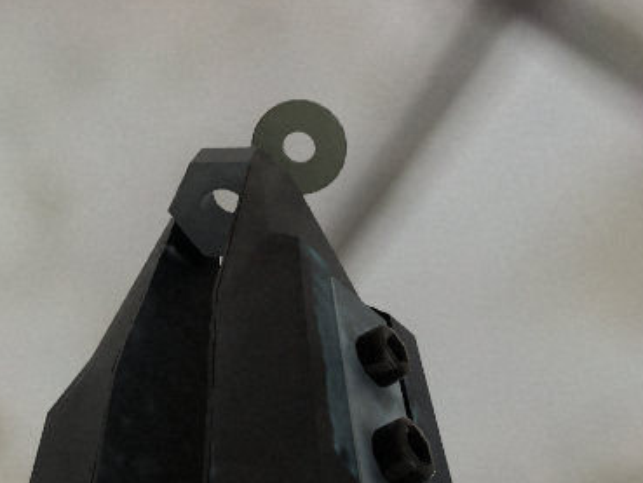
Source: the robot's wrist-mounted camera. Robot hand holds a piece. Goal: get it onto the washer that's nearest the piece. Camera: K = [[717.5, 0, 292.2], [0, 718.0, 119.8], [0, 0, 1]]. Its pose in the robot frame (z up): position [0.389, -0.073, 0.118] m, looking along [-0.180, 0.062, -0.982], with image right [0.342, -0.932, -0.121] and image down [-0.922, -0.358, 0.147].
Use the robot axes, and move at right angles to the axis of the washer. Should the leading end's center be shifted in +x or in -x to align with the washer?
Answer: +x

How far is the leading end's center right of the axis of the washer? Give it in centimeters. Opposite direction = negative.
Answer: -0.86

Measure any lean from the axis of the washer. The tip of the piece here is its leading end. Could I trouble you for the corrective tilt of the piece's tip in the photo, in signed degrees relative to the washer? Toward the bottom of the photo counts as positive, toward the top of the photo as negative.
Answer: +9°

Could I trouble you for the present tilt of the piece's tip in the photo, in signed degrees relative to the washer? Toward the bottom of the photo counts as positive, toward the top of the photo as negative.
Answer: -9°

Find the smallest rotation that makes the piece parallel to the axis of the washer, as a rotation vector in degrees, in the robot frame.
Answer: [-1, 9, 0]

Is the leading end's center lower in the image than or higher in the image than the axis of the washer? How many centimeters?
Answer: lower, 0.51 cm

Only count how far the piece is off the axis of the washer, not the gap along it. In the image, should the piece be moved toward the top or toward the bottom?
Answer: Top

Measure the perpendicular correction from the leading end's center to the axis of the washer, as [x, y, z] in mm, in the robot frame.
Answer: [7.8, -6.3, 0.0]

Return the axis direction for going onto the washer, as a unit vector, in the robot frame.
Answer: [0.00, 0.00, -1.00]

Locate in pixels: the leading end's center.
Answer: (235, 191)

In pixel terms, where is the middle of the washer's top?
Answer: (298, 148)

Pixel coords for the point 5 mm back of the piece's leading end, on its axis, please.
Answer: (228, 204)

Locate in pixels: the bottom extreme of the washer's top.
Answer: (298, 195)

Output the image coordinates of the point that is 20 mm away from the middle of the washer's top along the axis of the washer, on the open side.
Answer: (281, 175)

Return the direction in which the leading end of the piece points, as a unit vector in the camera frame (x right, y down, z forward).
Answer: [0.16, -0.30, 0.94]

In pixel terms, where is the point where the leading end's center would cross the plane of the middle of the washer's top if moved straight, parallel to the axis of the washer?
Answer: (247, 177)

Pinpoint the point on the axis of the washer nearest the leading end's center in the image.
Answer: (291, 160)
